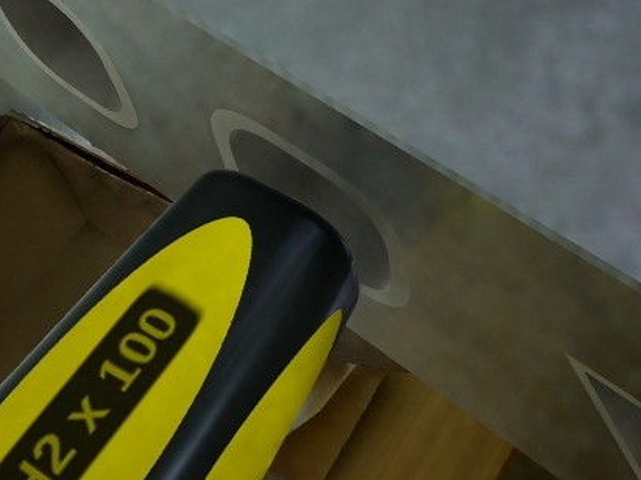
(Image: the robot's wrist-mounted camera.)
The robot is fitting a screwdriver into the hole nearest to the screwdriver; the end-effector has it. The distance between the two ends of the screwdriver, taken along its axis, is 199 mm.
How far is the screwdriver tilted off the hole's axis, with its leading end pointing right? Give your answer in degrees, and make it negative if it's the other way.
-6
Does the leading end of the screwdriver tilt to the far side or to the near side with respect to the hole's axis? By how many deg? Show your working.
If it were straight, the screwdriver would be seen about 73° from end-on
It's seen about 70° from end-on
Its back end leans 73 - 70 = 3° to the near side, so its leading end points to the far side
Answer: far side, 3 deg
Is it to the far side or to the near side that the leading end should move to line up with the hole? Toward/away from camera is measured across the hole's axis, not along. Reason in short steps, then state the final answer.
Leading end at (294, 220), hole at (309, 212)
Gap along the axis ≈ 6.2 mm
Pushed straight in, it lands at (326, 184)
Its miss has a component of 32.5 px to the near side
Scale that way ≈ 2.55 px/mm
Offset = 32.5 / 2.55 = 12.7 mm
Answer: far side
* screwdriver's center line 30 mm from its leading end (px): (138, 434)
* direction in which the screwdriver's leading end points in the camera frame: [0.54, -0.74, 0.40]
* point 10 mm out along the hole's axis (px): (260, 266)
